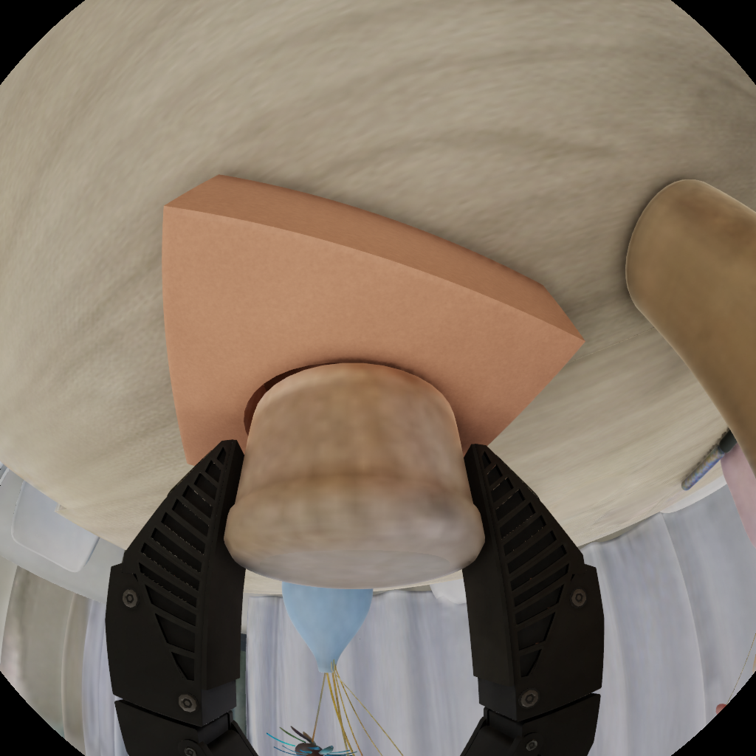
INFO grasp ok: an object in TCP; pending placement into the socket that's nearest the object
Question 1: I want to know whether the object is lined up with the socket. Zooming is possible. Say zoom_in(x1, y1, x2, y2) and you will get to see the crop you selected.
zoom_in(160, 260, 590, 690)
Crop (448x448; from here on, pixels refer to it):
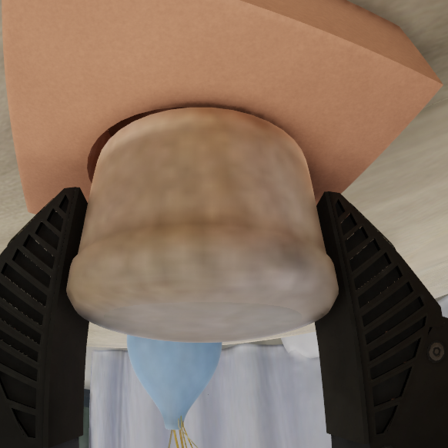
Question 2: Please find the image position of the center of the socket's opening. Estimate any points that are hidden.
[191, 185]
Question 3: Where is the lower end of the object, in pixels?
[202, 183]
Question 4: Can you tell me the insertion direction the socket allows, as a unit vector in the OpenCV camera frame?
[-0.04, -0.71, 0.70]
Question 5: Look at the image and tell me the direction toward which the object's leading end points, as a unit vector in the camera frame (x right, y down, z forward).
[-0.04, -0.70, 0.72]
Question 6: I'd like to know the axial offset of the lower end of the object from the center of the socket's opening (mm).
2.1
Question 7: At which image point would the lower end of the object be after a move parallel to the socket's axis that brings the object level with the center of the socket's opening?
[202, 178]
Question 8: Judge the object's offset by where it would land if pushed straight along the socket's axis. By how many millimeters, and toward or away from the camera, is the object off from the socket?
3.9 mm toward the camera.
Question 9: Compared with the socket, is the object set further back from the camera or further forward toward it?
Further forward
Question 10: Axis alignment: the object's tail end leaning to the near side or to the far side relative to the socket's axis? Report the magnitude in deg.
1 degree to the near side
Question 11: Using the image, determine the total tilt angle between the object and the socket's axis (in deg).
1
